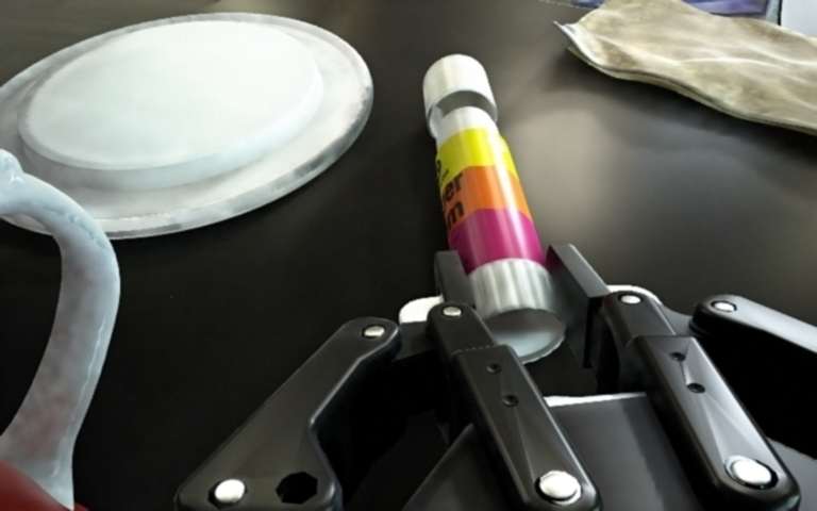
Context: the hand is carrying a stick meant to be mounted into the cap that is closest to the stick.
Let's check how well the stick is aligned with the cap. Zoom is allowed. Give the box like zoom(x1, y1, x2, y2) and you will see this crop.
zoom(340, 70, 590, 320)
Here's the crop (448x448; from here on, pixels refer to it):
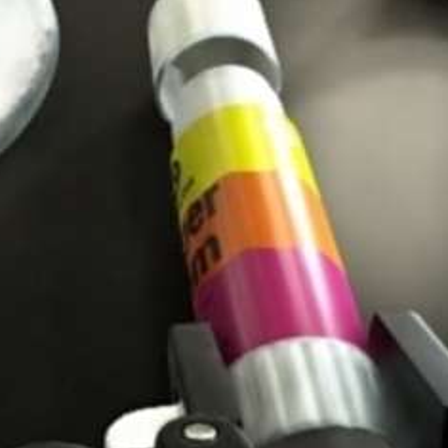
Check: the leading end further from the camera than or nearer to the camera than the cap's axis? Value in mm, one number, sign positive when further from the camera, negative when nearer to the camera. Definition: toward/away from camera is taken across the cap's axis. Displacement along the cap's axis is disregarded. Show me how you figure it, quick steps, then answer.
Leading end at [223, 108], cap at [218, 88]
Gap along the axis ≈ 5.7 mm
Pushed straight in, it lands at [220, 95]
Its miss has a component of 7.3 px further from the camera
Scale that way ≈ 3.52 px/mm
Offset = 7.3 / 3.52 = 2.1 mm
Final answer: 2.1
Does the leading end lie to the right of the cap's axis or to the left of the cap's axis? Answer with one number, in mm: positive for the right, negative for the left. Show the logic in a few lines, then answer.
Leading end at [223, 108], cap at [218, 88]
Gap along the axis ≈ 5.7 mm
Pushed straight in, it lands at [220, 95]
Its miss has a component of 1.2 px to the right
Scale that way ≈ 4.19 px/mm
Offset = 1.2 / 4.19 = 0.3 mm
Final answer: 0.3
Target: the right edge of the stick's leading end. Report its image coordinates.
[273, 96]
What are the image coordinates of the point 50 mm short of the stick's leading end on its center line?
[257, 247]
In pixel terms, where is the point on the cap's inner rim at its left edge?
[160, 102]
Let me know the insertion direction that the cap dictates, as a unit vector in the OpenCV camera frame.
[-0.05, -0.73, 0.68]
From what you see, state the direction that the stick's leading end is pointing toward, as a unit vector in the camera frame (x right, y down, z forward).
[-0.07, -0.72, 0.69]
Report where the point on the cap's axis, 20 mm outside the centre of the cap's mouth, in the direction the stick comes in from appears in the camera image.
[228, 137]
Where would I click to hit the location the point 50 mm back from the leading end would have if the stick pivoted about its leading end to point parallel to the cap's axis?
[253, 249]
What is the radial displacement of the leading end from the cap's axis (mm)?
2.1 mm
